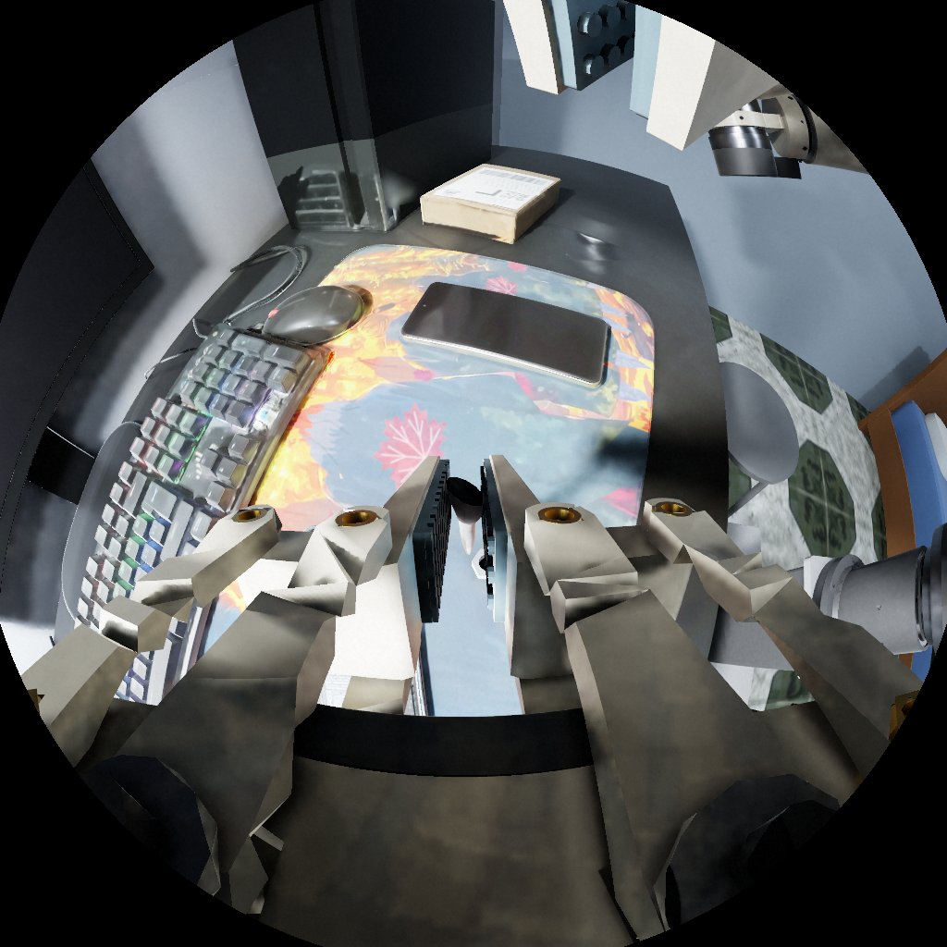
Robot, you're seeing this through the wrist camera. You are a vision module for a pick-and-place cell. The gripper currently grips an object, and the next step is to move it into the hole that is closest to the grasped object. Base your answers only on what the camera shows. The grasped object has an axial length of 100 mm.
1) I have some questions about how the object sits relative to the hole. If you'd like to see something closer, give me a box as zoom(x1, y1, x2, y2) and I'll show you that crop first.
zoom(410, 500, 510, 600)
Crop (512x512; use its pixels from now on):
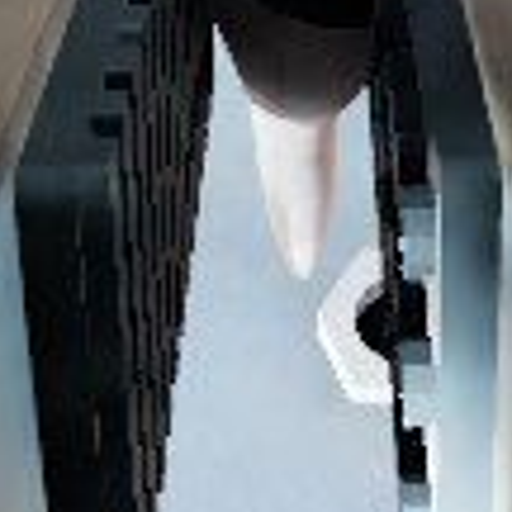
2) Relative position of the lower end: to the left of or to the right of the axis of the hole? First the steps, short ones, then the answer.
Lower end at (303, 261), hole at (398, 318)
Gap along the axis ≈ 0.5 mm
Pushed straight in, it lands at (304, 261)
Its miss has a component of 94.5 px to the left
Scale that way ≈ 9.51 px/mm
Offset = 94.5 / 9.51 = 9.9 mm
=> left
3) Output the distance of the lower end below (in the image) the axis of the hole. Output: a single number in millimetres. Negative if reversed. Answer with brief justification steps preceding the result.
Lower end at (303, 261), hole at (398, 318)
Gap along the axis ≈ 0.5 mm
Pushed straight in, it lands at (304, 261)
Its miss has a component of 56.6 px toward the top of the picture
Scale that way ≈ 9.32 px/mm
Offset = 56.6 / 9.32 = 6.1 mm
=> -6.1
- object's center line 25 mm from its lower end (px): (301, 219)
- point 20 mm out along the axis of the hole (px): (406, 291)
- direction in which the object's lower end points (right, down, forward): [0.00, 0.37, 0.93]
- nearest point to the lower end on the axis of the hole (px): (398, 317)
